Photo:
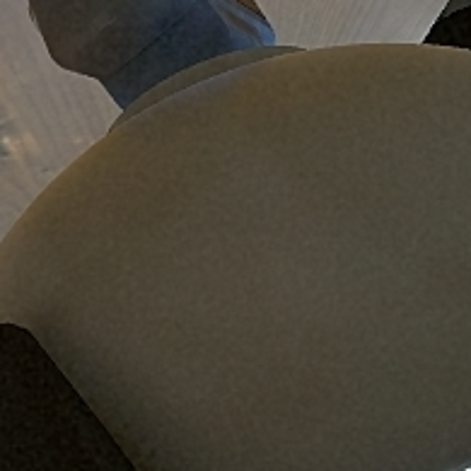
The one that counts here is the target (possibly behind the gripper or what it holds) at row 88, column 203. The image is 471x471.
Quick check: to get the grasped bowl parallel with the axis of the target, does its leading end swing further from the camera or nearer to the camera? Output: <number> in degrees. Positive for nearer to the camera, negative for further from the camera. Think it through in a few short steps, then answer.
If it were straight, the grasped bowl would be seen about 69° from end-on
It's seen about 65° from end-on
Its back end leans 69 - 65 = 4° nearer to the camera, so its leading end points further from the camera
So: 4

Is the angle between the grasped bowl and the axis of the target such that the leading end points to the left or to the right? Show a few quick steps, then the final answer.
Leading end at (218,120)
50 mm back along its center line: (315,351)
If it were straight, that would be at (342,338)
The difference has a component of 29.2 px to the left
At about 5.38 px/mm, that's 29.2 / 5.38 = 5.4 mm
Its back end leans asin(5.4 / 50) = 6° that way, so its leading end points to the right
So: Right

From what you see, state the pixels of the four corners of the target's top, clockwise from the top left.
(130,118), (229,38), (270,59), (181,128)

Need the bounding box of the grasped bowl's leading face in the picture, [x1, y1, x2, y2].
[102, 45, 329, 179]

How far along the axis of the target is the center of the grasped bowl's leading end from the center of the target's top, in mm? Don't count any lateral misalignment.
8.3 mm

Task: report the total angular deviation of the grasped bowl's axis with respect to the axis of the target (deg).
8 deg
